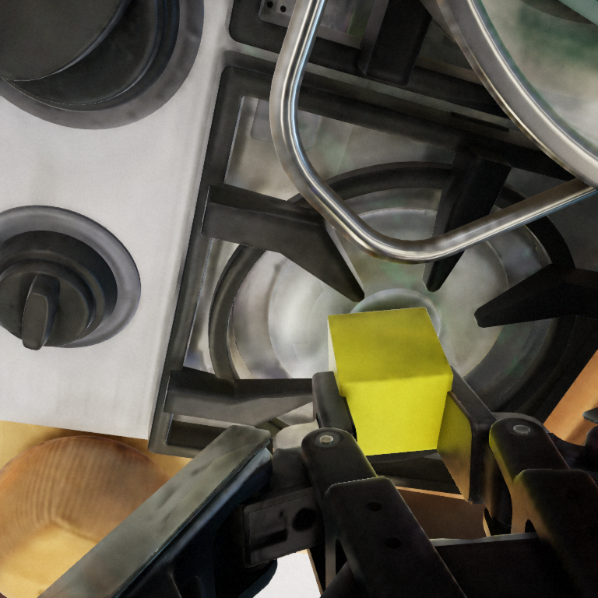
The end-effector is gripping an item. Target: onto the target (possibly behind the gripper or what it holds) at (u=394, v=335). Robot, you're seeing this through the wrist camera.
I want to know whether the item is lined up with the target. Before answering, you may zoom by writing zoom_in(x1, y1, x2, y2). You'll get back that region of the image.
zoom_in(250, 220, 490, 460)
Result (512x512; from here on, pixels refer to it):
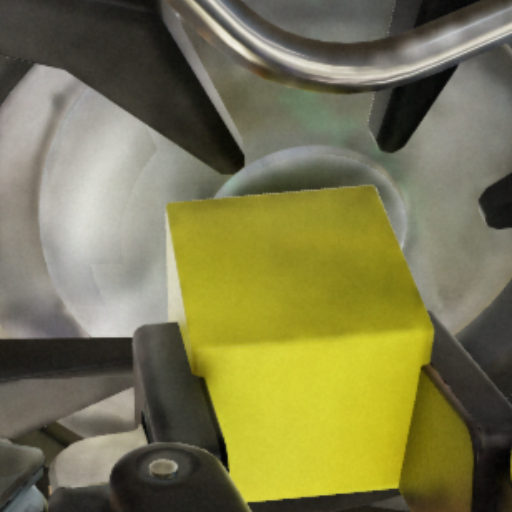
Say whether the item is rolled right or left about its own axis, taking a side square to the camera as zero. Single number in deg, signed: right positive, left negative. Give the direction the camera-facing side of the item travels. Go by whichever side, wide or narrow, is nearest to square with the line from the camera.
+13
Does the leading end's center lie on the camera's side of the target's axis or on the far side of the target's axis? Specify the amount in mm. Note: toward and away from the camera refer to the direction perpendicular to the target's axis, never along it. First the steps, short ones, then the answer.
Leading end at x=267, y=271, target at x=307, y=245
Gap along the axis ≈ 5.4 mm
Pushed straight on, it lands at x=261, y=247
Its miss has a component of 11.1 px towards the camera
Scale that way ≈ 5.19 px/mm
Offset = 11.1 / 5.19 = 2.1 mm
So: Camera's side, 2.1 mm
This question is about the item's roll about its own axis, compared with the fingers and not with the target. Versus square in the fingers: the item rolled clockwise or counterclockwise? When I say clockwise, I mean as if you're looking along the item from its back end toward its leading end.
Counterclockwise
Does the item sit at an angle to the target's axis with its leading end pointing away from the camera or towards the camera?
Towards
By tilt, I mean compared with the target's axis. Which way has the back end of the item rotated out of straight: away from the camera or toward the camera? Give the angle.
Away from the camera, 2°
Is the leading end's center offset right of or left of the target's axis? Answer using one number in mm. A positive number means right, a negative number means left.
-6.7
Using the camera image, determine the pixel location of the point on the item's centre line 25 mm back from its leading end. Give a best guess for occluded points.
x=302, y=399
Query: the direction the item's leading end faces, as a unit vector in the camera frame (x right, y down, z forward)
[-0.07, -0.59, 0.80]
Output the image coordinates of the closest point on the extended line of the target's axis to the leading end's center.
x=315, y=269
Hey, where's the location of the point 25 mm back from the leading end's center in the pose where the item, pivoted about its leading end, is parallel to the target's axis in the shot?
x=302, y=395
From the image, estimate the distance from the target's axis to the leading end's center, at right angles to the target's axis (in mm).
7.0 mm
